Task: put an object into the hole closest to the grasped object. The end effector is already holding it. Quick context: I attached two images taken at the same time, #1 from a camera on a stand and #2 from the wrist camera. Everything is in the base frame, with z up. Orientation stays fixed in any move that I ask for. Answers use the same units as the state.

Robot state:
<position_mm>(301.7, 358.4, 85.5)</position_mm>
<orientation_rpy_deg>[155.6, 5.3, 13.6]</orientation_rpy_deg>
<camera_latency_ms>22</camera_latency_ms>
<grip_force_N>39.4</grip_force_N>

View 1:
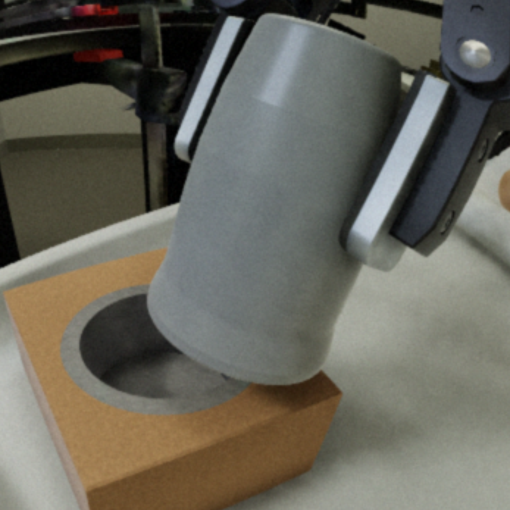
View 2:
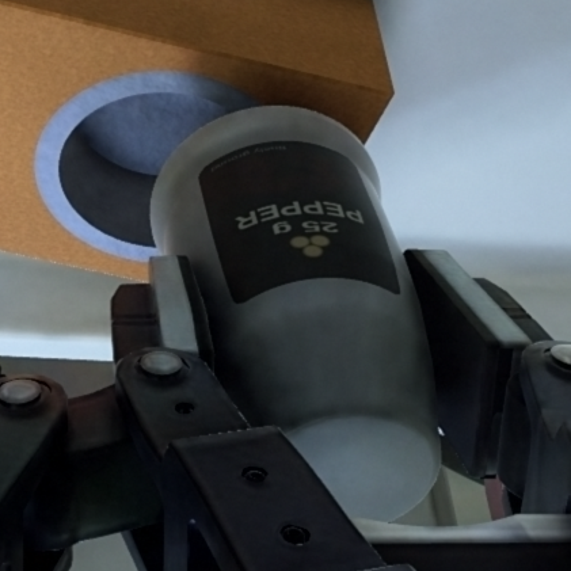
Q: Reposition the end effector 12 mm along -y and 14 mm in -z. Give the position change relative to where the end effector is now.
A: (0.0, -12.0, -14.0)
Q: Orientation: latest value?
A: [155.6, 5.3, 13.6]
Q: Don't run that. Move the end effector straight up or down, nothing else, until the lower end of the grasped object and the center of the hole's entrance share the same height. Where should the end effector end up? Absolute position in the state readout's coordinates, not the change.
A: (301.7, 358.4, 70.4)
